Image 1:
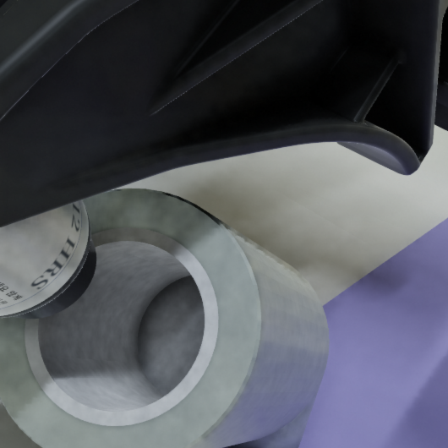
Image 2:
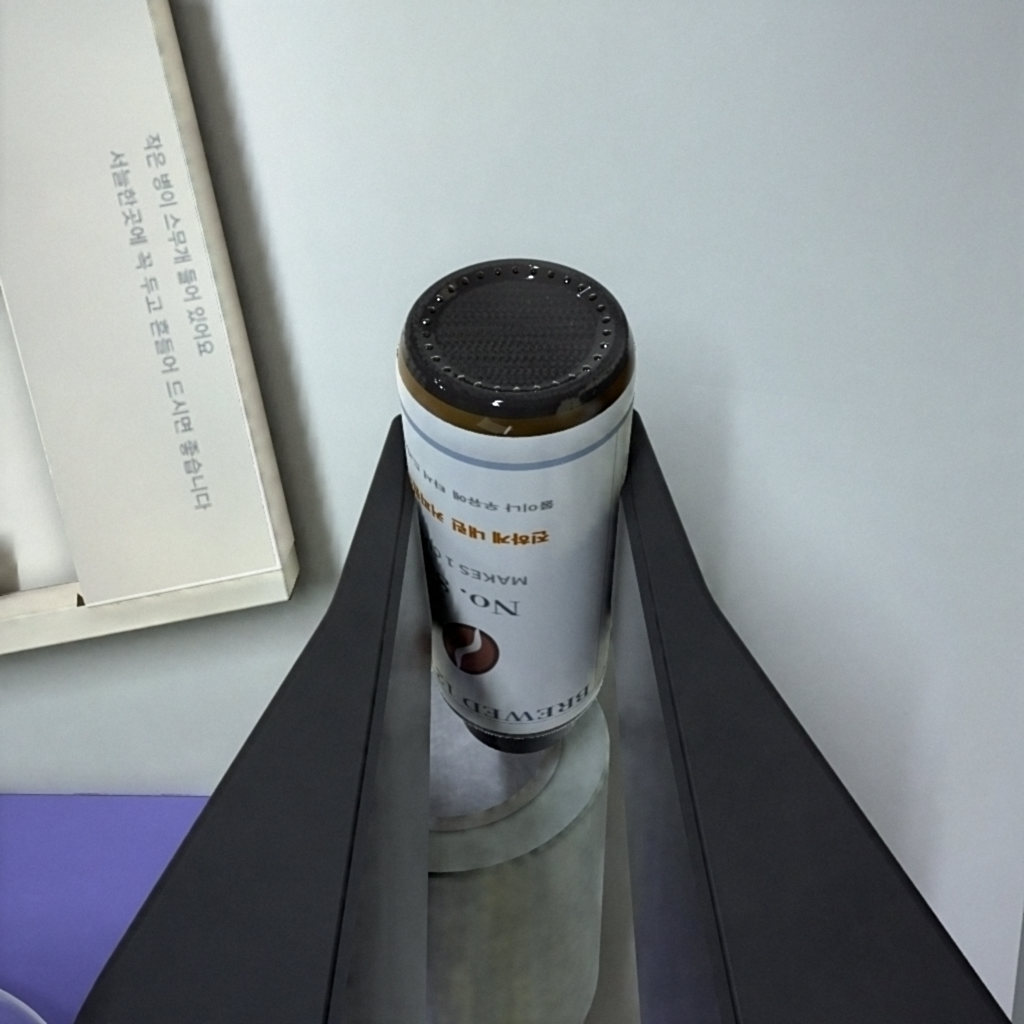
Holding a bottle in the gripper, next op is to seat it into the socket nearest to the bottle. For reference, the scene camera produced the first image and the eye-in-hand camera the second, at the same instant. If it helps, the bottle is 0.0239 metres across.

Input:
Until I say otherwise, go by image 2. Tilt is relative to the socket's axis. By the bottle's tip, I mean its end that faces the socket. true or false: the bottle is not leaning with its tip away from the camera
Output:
false
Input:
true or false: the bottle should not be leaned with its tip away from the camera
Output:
true
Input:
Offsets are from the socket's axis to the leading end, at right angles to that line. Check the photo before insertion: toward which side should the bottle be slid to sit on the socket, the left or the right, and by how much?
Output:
The left, 10.6 mm
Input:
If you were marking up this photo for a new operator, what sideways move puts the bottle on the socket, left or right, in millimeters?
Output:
Left, 10.6 mm
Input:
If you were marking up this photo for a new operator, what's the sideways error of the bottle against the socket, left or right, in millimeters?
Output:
Right, 10.6 mm
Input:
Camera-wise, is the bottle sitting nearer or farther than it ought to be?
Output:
nearer
